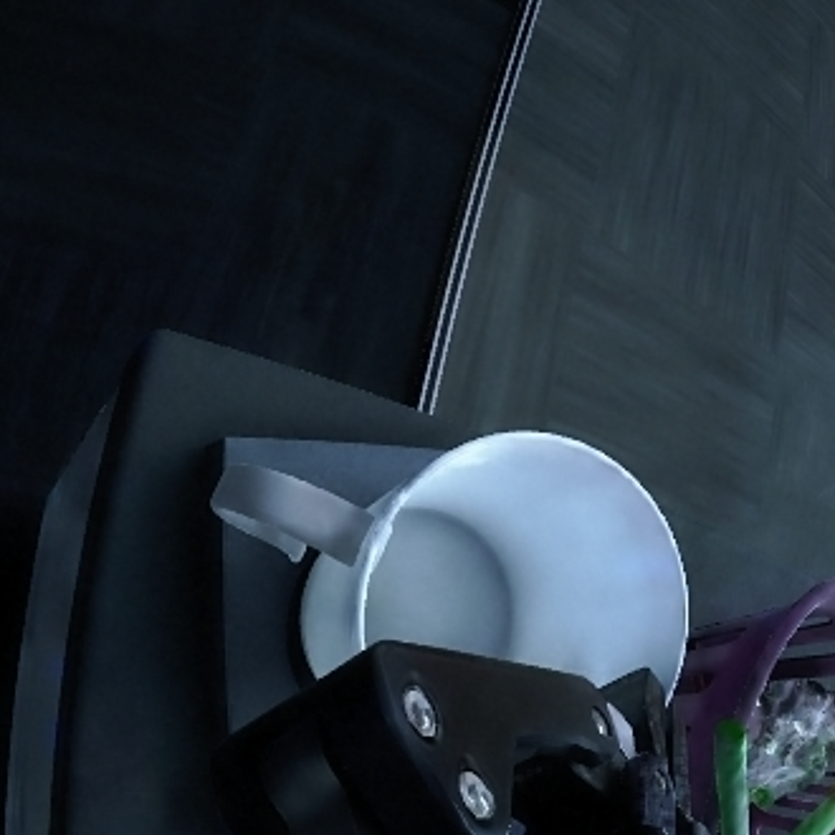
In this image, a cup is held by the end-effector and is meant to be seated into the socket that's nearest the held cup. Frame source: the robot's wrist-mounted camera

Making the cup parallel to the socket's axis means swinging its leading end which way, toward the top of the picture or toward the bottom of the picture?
Up
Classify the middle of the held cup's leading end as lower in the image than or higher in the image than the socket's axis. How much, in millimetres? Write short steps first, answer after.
Leading end at (407, 617), socket at (389, 626)
Gap along the axis ≈ 9.6 mm
Pushed straight in, it lands at (391, 614)
Its miss has a component of 11.8 px toward the top of the picture
Scale that way ≈ 3.34 px/mm
Offset = 11.8 / 3.34 = 3.5 mm
So: 3.5 mm higher
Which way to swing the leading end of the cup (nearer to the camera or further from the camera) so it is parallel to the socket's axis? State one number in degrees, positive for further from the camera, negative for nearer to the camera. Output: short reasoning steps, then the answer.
If it were straight, the cup would be seen about 30° from end-on
It's seen about 19° from end-on
Its back end leans 30 - 19 = 11° nearer to the camera, so its leading end points further from the camera
So: -11
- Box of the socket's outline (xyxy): [286, 514, 479, 736]
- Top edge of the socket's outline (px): (409, 516)
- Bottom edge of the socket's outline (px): (371, 736)
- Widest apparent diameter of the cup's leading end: 221 px
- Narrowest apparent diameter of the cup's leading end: 205 px
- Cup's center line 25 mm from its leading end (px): (437, 617)
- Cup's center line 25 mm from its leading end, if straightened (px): (454, 624)
